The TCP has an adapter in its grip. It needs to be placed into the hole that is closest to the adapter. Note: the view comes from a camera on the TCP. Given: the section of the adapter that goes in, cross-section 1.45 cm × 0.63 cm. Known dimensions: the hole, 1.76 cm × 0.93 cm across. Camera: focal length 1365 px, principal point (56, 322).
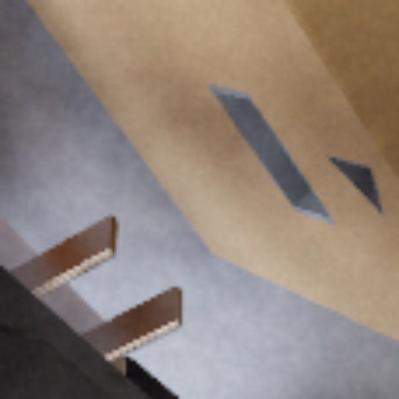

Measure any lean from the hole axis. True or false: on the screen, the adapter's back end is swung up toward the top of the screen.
True
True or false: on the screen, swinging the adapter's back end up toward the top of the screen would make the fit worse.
True
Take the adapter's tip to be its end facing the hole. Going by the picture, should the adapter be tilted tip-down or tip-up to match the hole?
tip-up
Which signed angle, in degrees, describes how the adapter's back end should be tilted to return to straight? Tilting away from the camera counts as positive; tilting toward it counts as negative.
-32.5°
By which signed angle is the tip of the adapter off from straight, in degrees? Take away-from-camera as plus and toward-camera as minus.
-32.5°
